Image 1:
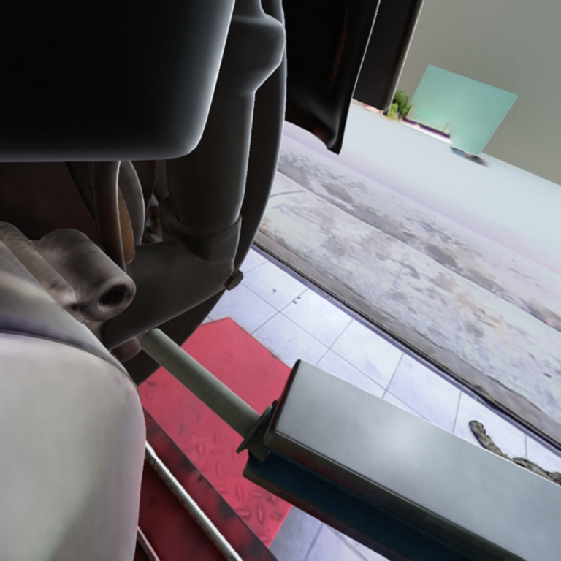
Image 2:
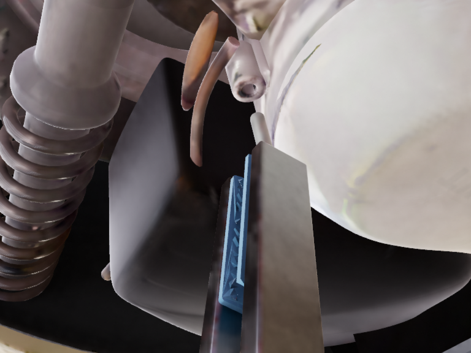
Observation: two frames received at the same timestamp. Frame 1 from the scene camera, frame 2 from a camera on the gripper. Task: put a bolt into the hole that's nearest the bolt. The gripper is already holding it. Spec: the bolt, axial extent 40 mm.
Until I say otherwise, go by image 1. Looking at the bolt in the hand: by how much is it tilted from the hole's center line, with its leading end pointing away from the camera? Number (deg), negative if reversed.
-7
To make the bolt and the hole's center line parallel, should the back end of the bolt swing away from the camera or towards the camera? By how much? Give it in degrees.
Towards, 7 degrees
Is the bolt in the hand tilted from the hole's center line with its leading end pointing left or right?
Left
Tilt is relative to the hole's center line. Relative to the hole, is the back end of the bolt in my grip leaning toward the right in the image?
Yes
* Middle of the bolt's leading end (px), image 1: [148, 336]
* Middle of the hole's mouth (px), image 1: [111, 300]
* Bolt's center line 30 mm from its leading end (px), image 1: [239, 415]
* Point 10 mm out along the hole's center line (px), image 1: [133, 322]
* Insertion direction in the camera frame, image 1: [-0.76, -0.56, 0.34]
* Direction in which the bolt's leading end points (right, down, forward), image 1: [-0.79, -0.57, 0.21]
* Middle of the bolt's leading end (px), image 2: [256, 117]
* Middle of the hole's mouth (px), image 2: [249, 90]
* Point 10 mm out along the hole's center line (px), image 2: [254, 106]
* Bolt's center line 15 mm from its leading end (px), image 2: [263, 141]
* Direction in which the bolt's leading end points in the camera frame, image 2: [-0.14, -0.71, 0.69]
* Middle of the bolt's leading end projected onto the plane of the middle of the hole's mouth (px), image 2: [249, 90]
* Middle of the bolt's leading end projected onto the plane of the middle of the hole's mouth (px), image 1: [111, 299]
